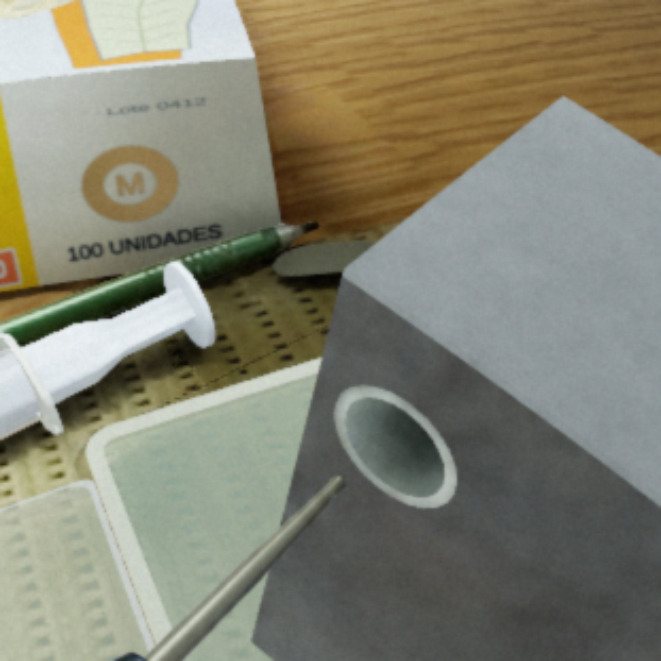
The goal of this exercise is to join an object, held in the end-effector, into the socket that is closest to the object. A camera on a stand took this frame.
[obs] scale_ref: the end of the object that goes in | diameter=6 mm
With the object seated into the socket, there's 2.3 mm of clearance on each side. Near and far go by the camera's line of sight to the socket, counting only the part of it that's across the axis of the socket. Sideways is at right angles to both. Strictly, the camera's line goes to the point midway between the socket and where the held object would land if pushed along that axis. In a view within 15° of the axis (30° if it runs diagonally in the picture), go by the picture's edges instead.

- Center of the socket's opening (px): [393, 448]
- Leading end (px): [343, 477]
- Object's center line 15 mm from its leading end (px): [230, 590]
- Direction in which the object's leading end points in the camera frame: [0.65, -0.62, 0.44]
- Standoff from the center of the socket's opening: 2.9 mm
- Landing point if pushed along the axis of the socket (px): [363, 457]
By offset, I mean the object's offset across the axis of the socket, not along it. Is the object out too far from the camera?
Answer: Yes
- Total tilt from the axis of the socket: 1°
